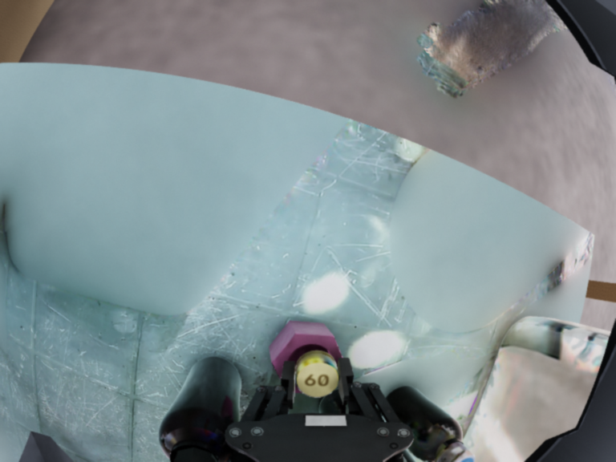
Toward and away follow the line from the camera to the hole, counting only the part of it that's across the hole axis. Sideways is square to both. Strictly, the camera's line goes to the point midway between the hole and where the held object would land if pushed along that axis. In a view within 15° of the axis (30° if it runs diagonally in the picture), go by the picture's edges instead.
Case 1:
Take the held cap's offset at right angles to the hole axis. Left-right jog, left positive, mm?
2.9 mm
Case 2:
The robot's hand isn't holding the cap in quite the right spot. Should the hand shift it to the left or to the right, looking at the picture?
It should shift it to the left.
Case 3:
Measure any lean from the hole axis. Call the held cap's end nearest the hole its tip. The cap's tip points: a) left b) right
b
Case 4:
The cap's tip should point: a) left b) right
a
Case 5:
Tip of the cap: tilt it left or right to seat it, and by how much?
Left by 9.8°
